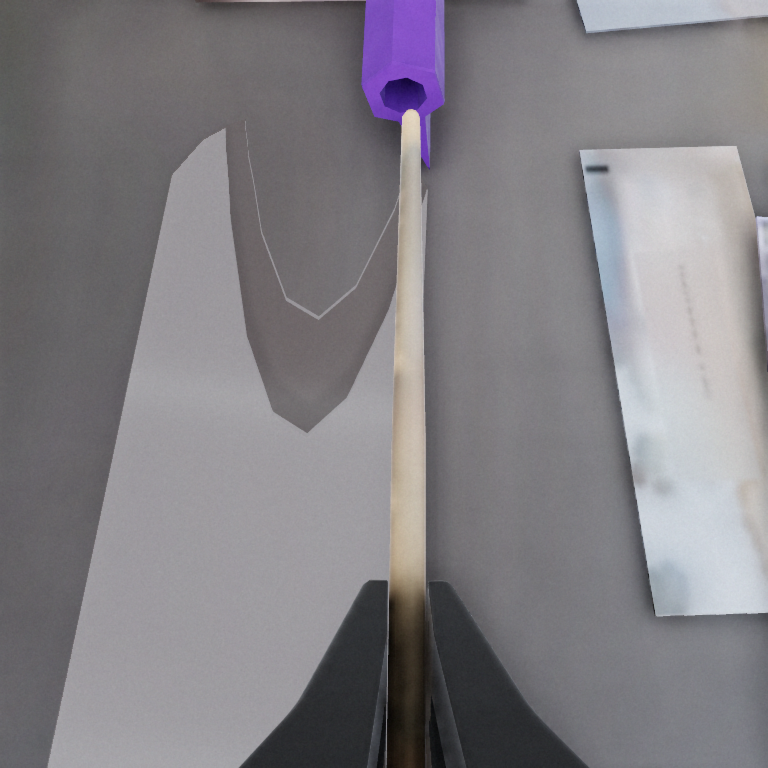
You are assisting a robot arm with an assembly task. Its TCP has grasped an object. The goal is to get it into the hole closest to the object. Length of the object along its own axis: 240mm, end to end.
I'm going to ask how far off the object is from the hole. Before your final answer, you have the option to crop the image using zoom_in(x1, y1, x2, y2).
zoom_in(300, 0, 560, 260)
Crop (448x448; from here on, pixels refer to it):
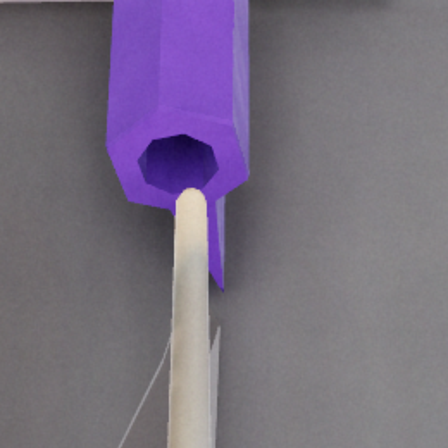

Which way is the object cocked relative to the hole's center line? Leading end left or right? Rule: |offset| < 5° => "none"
none

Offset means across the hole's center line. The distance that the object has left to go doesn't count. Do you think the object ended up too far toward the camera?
Yes

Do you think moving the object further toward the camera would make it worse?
Yes

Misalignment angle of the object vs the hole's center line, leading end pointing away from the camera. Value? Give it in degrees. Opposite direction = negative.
-3

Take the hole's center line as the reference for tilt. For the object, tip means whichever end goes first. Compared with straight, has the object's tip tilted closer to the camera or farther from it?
Closer to the camera.

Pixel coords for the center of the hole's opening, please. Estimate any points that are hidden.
x=178, y=164

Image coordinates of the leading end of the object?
x=191, y=194

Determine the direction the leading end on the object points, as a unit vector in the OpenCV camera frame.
[0.02, -0.94, 0.35]

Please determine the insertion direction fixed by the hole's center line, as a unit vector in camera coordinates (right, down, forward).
[0.03, -0.92, 0.39]

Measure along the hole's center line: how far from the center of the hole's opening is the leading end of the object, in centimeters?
0.59 cm

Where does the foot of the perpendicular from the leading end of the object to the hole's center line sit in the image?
x=177, y=207

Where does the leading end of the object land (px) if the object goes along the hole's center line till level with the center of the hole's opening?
x=192, y=151

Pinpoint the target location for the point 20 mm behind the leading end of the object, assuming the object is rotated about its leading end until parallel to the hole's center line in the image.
x=188, y=353
